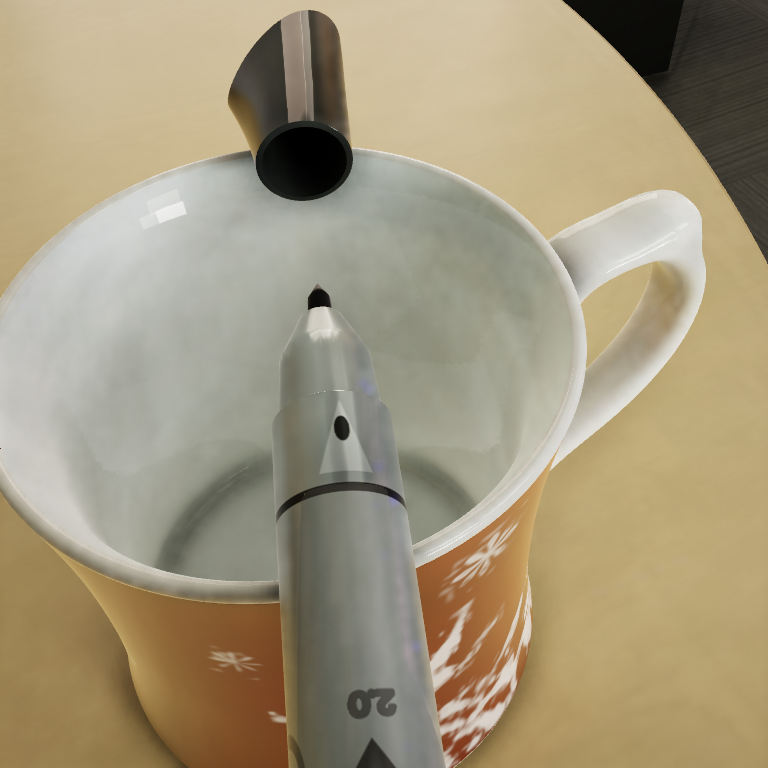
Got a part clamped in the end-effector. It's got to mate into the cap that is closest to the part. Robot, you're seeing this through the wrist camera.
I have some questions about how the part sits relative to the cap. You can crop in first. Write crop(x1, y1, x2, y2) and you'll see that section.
crop(140, 0, 580, 440)
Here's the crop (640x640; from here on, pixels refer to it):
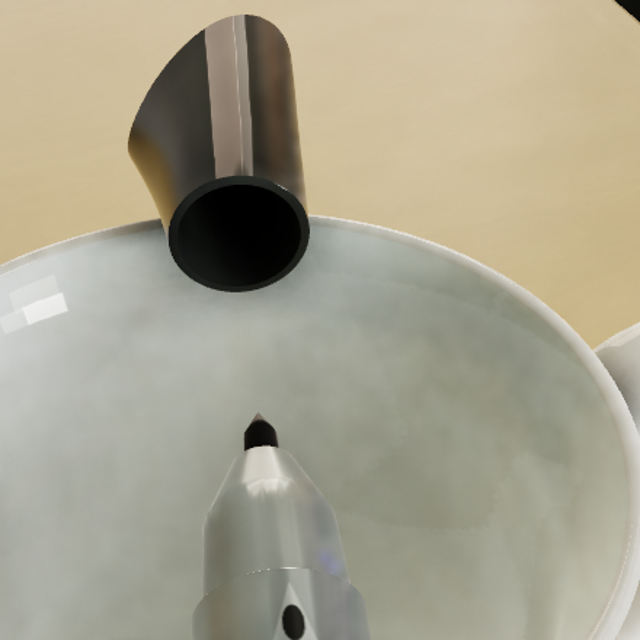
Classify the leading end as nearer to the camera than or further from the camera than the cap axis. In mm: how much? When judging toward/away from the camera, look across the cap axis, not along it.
3.4 mm nearer
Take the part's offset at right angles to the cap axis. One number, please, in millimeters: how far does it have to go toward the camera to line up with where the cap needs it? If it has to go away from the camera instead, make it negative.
-3.4 mm
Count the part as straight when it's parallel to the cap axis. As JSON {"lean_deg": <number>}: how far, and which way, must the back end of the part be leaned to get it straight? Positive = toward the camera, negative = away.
{"lean_deg": 4}
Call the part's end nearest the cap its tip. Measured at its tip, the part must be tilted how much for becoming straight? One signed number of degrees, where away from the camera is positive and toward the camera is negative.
+4°
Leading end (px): (257, 412)
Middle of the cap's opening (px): (239, 236)
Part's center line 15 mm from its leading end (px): (270, 535)
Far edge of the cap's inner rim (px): (244, 286)
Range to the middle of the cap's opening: 15.5 cm
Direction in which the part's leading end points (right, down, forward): [-0.12, -0.80, 0.59]
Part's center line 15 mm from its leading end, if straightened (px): (270, 528)
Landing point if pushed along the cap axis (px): (236, 211)
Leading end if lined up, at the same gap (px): (261, 437)
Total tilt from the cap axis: 4°
